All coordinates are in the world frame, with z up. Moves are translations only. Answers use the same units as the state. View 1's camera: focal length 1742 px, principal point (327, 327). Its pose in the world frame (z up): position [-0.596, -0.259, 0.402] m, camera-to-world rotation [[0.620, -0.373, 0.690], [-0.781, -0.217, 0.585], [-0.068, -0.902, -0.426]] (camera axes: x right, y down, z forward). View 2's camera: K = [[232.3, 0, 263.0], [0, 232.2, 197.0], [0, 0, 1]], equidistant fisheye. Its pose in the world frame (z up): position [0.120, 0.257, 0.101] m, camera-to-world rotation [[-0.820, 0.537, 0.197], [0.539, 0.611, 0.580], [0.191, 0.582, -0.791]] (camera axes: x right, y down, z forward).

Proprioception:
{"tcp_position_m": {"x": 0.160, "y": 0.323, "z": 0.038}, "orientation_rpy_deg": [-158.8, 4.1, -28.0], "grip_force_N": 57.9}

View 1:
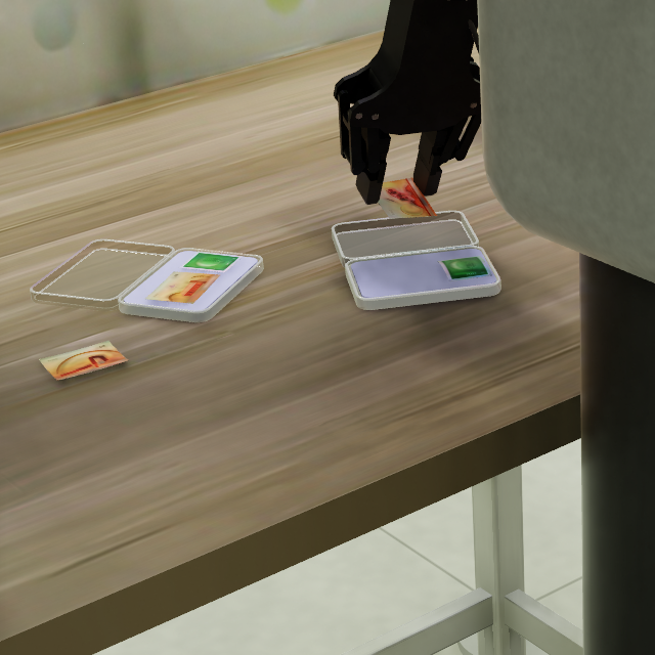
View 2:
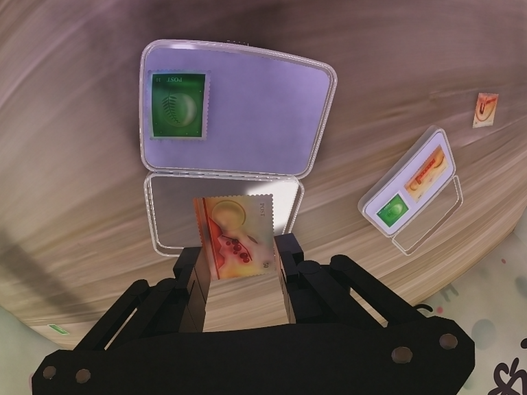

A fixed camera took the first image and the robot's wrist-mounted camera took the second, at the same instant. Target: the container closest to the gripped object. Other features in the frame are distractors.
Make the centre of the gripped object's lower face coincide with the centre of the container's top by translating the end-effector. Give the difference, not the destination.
{"x": -0.007, "y": -0.012, "z": -0.028}

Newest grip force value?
57.9 N

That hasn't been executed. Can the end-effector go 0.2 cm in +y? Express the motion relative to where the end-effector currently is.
{"x": 0.000, "y": 0.002, "z": 0.000}
